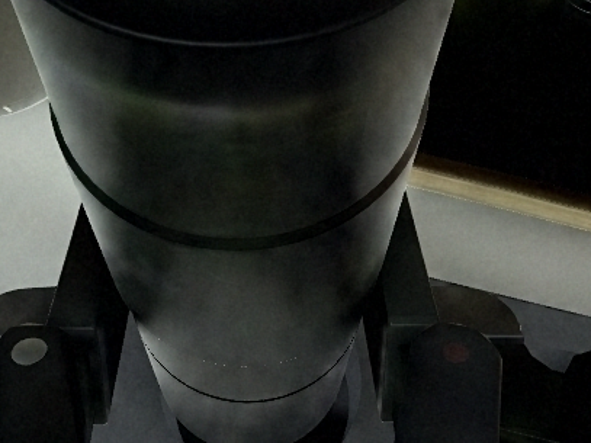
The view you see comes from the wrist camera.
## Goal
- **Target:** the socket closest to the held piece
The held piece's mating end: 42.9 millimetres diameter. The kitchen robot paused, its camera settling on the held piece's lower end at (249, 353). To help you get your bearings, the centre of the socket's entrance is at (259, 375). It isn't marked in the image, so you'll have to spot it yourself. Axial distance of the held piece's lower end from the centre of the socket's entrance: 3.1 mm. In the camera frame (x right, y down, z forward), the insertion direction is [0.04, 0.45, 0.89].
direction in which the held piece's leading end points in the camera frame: [0.03, 0.54, 0.84]
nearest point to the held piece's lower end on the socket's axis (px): (259, 372)
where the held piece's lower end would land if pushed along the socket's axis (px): (250, 356)
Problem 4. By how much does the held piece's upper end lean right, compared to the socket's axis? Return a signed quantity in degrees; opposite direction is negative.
+1
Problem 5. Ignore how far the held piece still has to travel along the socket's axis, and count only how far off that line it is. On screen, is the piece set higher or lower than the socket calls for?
higher
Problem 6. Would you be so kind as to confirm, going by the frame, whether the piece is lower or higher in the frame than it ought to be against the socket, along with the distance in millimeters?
Higher, 4.2 mm
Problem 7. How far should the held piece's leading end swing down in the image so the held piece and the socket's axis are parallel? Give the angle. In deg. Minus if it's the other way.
-5
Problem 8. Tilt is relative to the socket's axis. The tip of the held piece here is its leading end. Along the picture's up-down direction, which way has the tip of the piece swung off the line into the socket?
Downward
